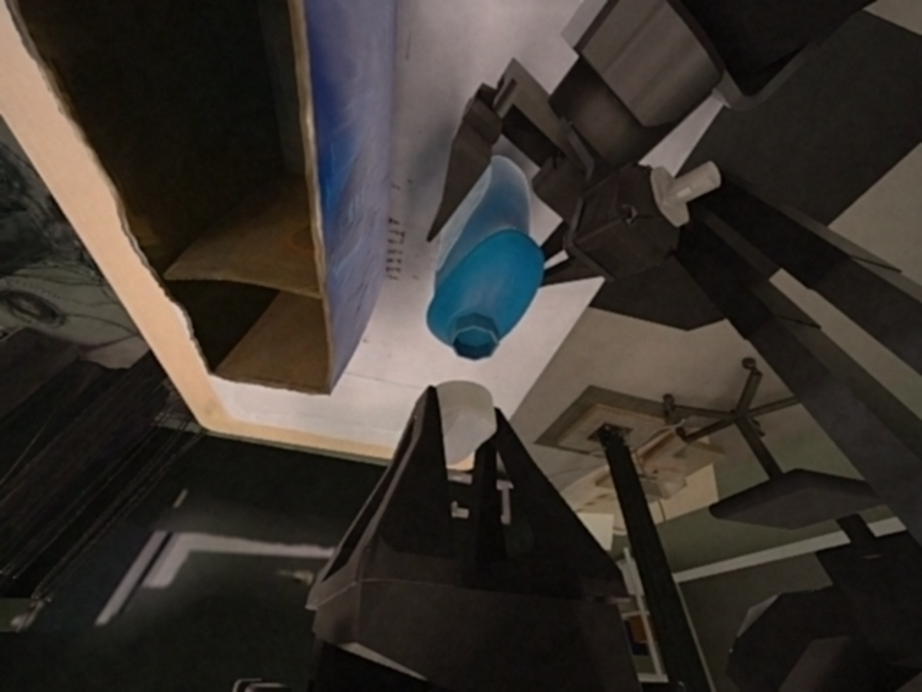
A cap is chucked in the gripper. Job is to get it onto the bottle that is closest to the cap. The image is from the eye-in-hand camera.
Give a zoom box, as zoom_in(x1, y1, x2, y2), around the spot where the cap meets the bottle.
zoom_in(360, 270, 560, 470)
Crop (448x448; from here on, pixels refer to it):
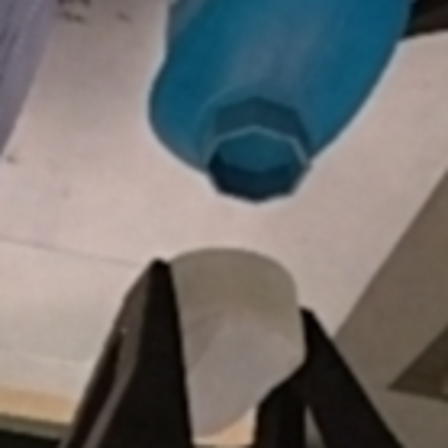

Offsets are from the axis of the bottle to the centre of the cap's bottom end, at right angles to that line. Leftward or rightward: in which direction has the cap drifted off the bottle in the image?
Leftward

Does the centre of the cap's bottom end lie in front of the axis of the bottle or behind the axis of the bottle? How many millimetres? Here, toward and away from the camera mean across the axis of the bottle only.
3 mm behind
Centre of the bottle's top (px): (255, 167)
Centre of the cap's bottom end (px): (221, 295)
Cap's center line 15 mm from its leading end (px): (221, 359)
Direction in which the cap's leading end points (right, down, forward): [0.00, -0.69, 0.72]
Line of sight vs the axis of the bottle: 45 degrees
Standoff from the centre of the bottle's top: 35 mm
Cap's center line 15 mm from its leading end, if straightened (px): (216, 360)
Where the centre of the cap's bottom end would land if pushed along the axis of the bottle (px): (229, 175)
